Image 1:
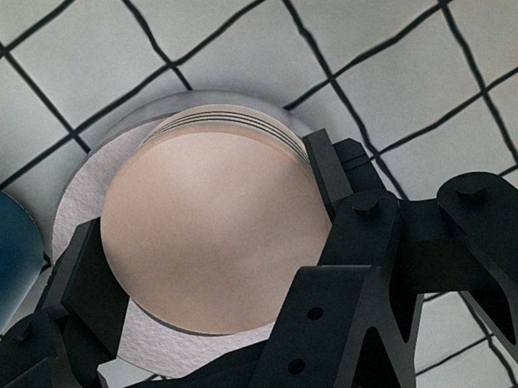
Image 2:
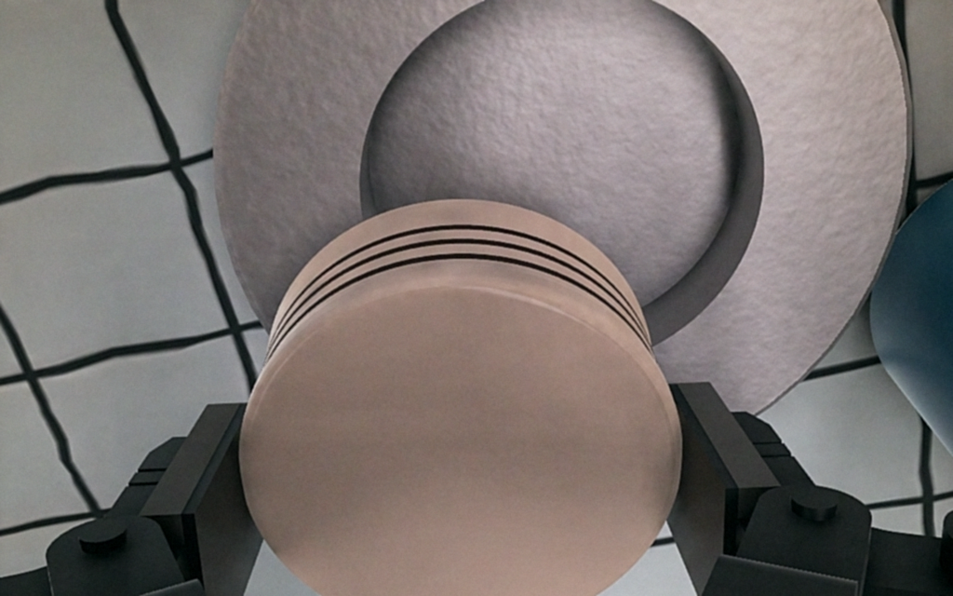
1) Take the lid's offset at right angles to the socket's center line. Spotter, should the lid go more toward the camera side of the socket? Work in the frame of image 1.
No

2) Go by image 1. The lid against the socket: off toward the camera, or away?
toward the camera

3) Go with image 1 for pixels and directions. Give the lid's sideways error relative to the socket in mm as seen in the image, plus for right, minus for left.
+3 mm

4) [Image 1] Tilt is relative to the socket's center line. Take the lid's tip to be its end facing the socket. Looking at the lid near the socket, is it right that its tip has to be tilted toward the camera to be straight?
Yes

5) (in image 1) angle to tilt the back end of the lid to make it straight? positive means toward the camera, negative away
-3°

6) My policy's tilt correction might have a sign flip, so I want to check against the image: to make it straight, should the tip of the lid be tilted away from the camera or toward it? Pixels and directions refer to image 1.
The tip should be tilted toward the camera.

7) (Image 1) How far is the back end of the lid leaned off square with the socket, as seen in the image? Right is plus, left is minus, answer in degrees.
-3°

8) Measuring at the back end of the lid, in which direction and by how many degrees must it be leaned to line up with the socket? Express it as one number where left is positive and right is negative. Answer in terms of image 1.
-3°
